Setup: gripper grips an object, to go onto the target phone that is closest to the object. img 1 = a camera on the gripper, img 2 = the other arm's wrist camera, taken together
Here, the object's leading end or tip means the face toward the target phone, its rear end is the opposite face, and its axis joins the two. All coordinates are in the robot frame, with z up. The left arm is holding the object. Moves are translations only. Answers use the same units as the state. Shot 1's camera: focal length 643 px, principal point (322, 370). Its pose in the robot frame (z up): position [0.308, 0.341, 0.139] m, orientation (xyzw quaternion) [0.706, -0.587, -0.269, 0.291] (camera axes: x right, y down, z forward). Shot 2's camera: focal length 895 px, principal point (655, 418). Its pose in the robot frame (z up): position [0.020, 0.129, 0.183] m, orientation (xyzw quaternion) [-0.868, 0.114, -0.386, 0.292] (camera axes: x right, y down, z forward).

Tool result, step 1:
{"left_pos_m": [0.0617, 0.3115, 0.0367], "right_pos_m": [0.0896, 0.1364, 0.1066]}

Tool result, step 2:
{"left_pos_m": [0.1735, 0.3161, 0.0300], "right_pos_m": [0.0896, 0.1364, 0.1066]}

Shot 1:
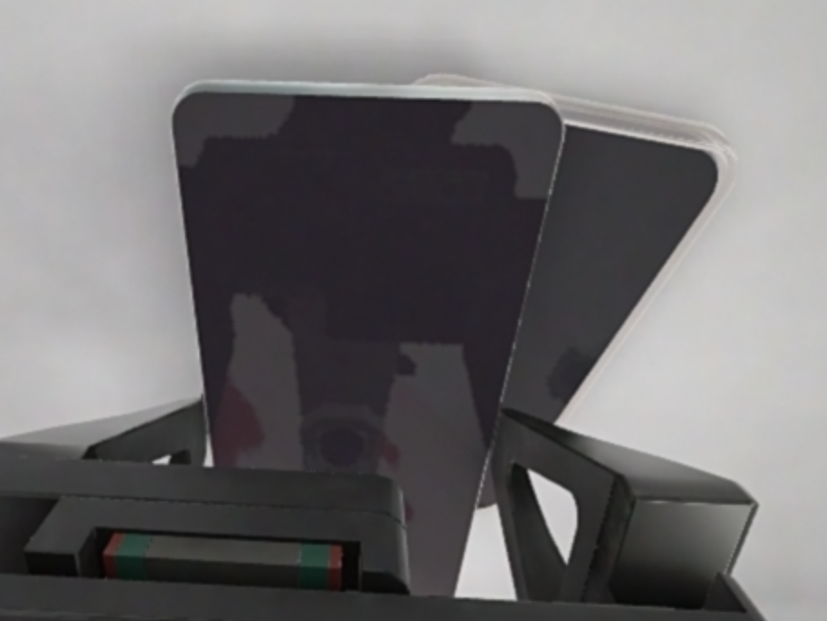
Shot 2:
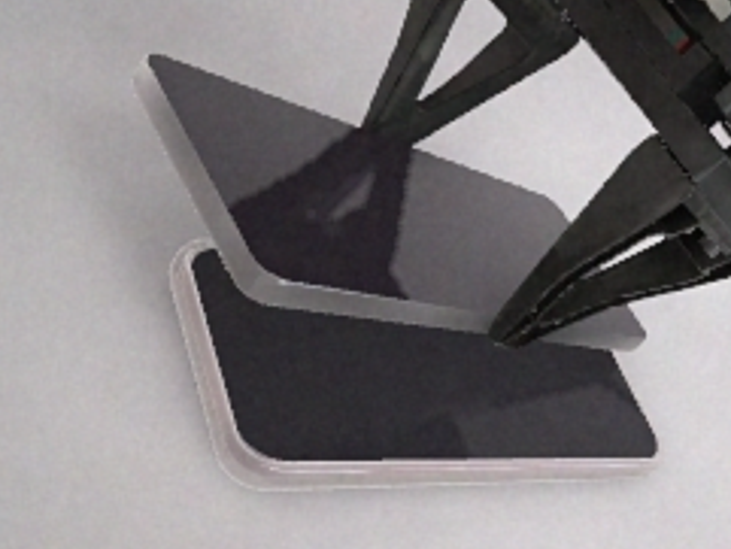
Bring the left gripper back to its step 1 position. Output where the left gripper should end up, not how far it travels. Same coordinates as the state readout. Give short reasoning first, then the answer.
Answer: Now at [0.1735, 0.3161, 0.0300]
Move by [-0.1118, -0.0046, 0.0067]
x: 0.1735 - 0.1118 = 0.0617
y: 0.3161 - 0.0046 = 0.3115
z: 0.0300 + 0.0067 = 0.0367
Answer: [0.0617, 0.3115, 0.0367]
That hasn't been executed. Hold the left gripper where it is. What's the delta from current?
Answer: [0.0000, 0.0000, 0.0000]
